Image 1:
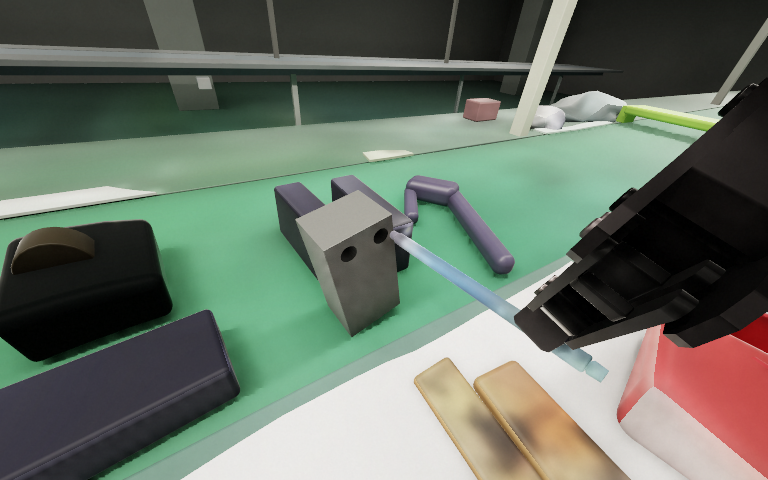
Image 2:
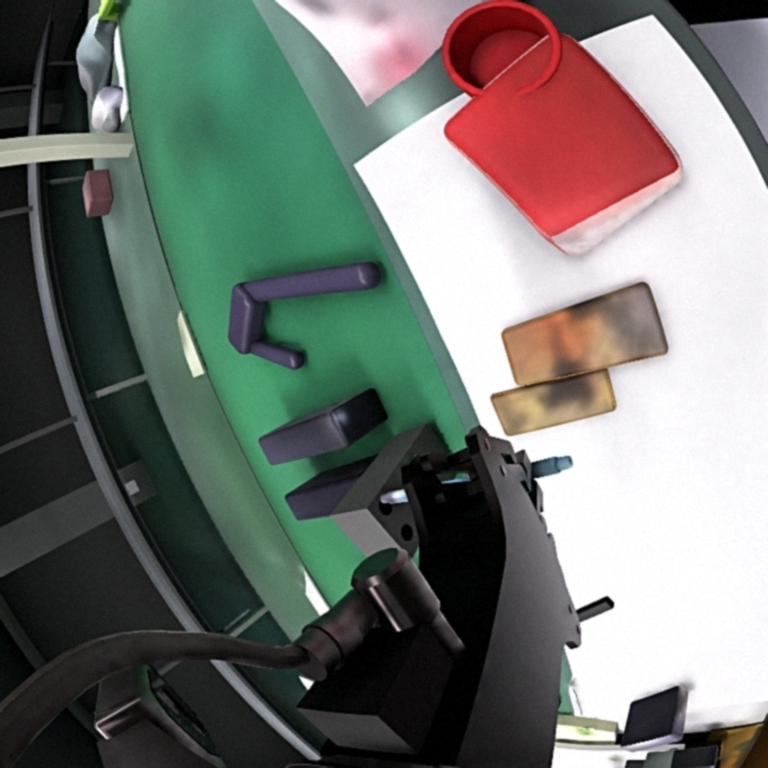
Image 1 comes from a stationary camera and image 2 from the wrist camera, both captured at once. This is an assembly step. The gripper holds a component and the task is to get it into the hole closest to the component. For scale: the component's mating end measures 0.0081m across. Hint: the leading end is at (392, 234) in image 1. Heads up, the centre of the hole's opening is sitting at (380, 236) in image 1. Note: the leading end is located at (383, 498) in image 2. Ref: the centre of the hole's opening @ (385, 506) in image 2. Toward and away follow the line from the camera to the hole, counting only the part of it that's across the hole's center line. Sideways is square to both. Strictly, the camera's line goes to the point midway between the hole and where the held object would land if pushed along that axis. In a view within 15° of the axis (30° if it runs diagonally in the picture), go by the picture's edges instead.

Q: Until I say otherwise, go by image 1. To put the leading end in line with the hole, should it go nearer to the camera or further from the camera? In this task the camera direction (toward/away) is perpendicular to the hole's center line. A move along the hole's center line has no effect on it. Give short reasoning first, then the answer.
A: Image 1: leading end at (392, 234), hole at (380, 236)
Image 2: leading end at (383, 498), hole at (385, 506)
Let g be the gap along the axis, d the offset away from image 1's camera, and s the offset downward in image 1
s ≈ -6.2 mm
In image 1 it looks 5.6 mm out along the axis: 0.77 g + 0.64 d + 0.01 s = 5.6
In image 2 it looks -5.7 mm across the axis (down is positive): -0.92 d + 0.39 s = -5.7
Solving: g = 4.4 mm, d = 3.6 mm
Final answer: Nearer
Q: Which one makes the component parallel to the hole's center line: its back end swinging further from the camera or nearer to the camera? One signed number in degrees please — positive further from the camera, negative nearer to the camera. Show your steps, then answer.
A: If it were straight, the component would be seen about 52° from end-on
It's seen about 47° from end-on
Its back end leans 52 - 47 = 5° nearer to the camera, so its leading end points further from the camera
Final answer: +5
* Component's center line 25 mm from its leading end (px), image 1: (416, 250)
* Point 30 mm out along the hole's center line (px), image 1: (408, 259)
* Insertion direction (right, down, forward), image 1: [-0.60, -0.50, 0.63]
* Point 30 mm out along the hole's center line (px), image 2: (417, 499)
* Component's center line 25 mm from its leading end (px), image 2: (408, 494)
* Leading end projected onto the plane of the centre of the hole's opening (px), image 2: (379, 499)
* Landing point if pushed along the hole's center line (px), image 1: (388, 231)
